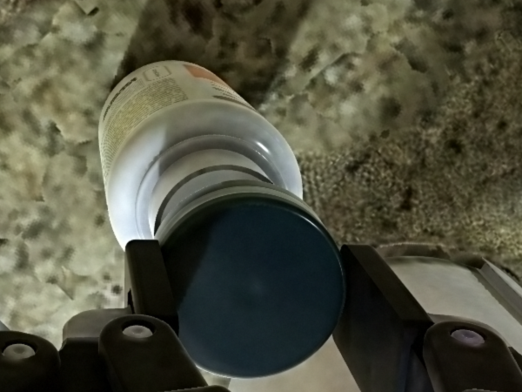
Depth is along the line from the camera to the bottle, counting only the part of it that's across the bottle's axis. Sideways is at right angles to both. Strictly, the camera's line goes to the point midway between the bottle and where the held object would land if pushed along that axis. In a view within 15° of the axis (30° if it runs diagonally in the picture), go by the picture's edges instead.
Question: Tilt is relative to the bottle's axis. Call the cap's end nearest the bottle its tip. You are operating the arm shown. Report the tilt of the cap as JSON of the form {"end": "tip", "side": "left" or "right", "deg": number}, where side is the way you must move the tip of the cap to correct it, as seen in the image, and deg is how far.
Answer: {"end": "tip", "side": "left", "deg": 3}
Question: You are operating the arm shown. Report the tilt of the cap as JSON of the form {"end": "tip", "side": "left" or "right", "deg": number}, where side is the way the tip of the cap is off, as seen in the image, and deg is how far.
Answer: {"end": "tip", "side": "right", "deg": 3}
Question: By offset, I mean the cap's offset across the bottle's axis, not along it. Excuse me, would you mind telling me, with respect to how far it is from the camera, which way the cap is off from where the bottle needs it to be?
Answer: Too far from the camera
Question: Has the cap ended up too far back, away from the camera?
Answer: Yes
